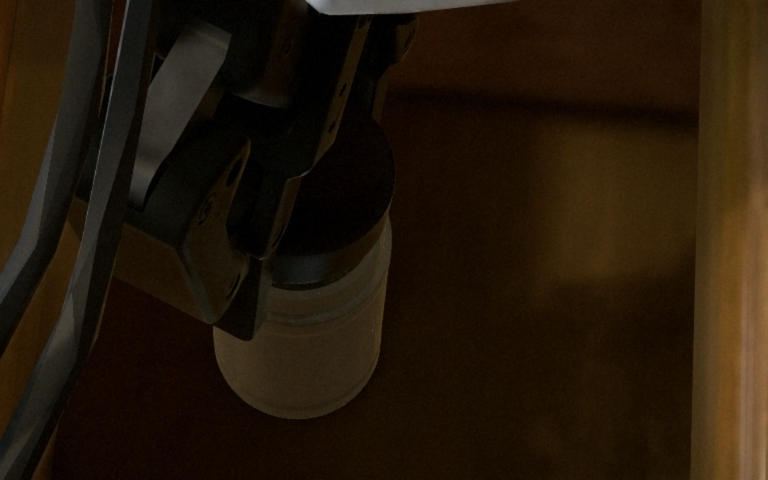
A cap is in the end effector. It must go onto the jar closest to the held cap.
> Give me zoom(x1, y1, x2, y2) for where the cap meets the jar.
zoom(30, 30, 440, 440)
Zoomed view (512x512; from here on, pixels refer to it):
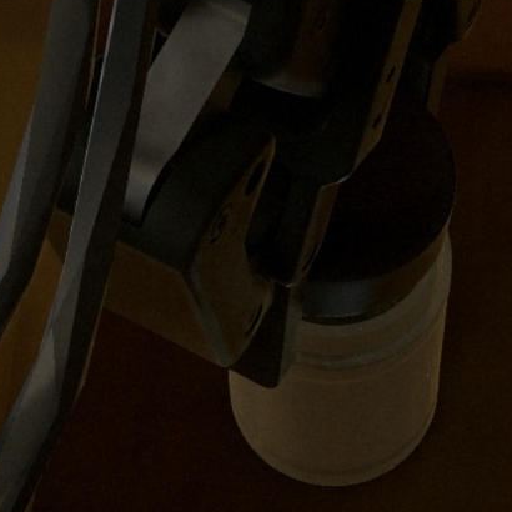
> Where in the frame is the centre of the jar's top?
(334, 232)
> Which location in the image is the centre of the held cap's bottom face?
(319, 205)
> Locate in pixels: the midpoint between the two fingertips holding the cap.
(300, 251)
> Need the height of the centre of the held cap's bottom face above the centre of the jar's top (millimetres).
9.6 mm
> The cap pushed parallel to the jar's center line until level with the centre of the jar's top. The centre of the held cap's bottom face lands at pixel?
(319, 226)
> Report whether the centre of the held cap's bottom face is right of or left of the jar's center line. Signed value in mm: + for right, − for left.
-2.4
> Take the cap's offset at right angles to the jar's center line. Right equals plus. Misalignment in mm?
-2.4 mm
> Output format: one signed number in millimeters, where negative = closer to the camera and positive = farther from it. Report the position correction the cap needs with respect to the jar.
-1.2
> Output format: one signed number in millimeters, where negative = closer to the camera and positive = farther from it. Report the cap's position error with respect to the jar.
1.2
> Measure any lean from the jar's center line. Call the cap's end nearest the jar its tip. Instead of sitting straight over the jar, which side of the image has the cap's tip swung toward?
Left
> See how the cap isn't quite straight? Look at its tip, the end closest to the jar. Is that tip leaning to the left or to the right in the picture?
Left
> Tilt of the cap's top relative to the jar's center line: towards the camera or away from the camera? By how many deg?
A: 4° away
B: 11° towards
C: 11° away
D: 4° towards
C
